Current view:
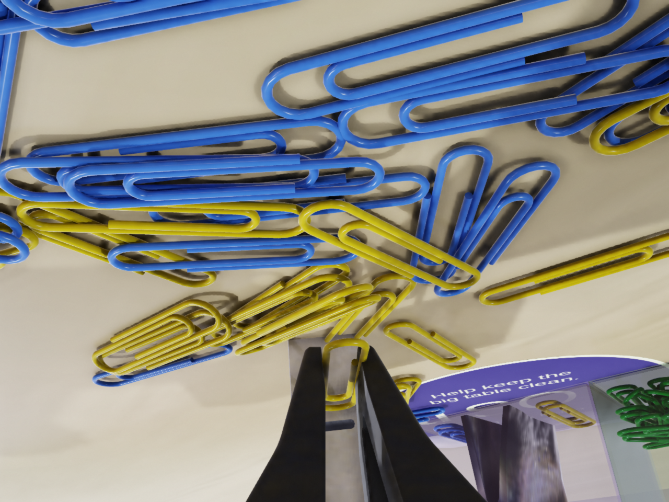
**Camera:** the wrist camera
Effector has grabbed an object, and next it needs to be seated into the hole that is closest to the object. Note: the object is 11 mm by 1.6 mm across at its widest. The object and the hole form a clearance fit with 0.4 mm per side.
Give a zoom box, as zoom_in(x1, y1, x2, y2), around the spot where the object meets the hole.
zoom_in(290, 340, 390, 440)
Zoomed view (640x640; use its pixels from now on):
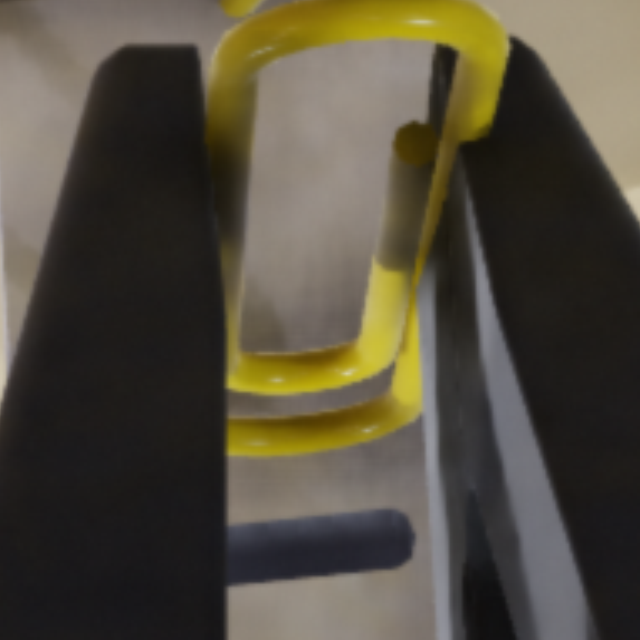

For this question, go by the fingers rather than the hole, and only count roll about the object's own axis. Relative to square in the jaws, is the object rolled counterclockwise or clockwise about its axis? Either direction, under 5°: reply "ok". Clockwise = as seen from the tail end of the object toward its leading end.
ok

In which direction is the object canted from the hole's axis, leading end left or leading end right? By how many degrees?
5° left

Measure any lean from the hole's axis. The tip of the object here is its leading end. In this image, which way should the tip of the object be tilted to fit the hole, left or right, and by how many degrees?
Right, 5 degrees

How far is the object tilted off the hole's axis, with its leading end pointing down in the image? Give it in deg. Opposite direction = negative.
0

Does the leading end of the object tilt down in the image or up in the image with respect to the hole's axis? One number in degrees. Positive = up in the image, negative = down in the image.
0

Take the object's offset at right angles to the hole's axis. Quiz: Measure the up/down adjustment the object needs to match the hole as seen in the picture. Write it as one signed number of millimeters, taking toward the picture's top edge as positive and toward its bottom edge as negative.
-4.2 mm

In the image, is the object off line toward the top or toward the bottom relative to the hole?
Toward the top

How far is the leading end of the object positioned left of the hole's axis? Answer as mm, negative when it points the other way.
-0.7

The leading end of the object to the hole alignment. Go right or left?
left
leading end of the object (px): [287, 440]
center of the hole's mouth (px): [270, 551]
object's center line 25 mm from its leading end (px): [309, 259]
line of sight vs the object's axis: 15°
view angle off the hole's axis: 13°
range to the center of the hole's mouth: 17.0 cm
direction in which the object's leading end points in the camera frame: [-0.03, 0.48, 0.88]

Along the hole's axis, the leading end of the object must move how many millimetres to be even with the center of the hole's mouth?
Unclear when looking along the axis: roughly 0 to 16 mm. A look from the side would settle it.
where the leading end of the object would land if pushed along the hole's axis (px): [289, 447]
